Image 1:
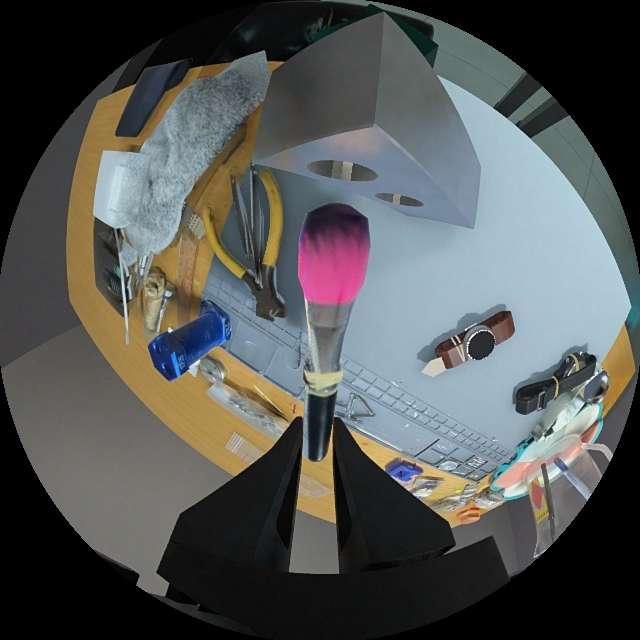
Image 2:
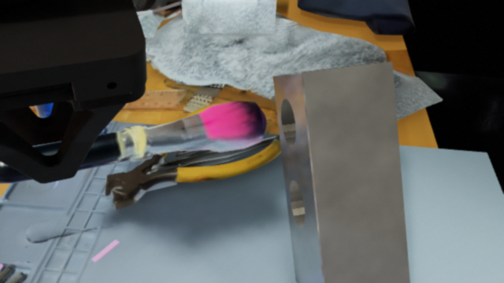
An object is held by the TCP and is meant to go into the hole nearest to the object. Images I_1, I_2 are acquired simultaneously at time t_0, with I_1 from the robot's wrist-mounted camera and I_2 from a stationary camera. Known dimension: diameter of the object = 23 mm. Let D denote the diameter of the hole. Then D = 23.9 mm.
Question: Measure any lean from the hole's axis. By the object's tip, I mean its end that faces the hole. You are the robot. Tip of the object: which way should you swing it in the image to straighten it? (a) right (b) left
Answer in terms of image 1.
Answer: a
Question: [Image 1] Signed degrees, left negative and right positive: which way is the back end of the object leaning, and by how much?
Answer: +4°
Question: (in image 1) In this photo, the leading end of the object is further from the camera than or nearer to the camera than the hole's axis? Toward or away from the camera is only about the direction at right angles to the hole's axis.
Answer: nearer
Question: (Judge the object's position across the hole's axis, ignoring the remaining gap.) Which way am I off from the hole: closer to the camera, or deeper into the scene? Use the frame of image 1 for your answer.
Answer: Closer to the camera.
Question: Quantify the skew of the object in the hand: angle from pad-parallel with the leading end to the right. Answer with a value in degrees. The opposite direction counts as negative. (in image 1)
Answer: 3
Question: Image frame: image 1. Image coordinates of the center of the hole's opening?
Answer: (342, 171)
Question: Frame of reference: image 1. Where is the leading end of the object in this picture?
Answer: (337, 204)
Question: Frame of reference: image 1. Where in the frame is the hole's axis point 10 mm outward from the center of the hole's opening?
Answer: (338, 198)
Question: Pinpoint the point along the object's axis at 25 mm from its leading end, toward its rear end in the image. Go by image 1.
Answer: (331, 279)
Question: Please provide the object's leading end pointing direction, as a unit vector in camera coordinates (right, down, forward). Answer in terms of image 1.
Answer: [0.07, -0.92, -0.37]
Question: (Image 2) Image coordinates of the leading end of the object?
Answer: (264, 120)
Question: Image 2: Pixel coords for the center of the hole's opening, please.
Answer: (288, 123)
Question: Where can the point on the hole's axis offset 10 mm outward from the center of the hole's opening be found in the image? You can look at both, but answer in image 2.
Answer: (268, 125)
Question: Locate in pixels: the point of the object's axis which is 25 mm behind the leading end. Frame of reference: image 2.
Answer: (213, 129)
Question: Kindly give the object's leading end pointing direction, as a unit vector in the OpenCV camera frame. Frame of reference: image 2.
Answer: [0.95, -0.18, 0.25]
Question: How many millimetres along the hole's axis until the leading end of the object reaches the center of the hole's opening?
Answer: 12.7 mm
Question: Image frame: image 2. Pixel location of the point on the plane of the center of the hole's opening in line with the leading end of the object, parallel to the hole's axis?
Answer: (289, 117)
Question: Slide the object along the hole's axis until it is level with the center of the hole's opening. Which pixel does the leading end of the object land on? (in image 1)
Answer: (343, 168)
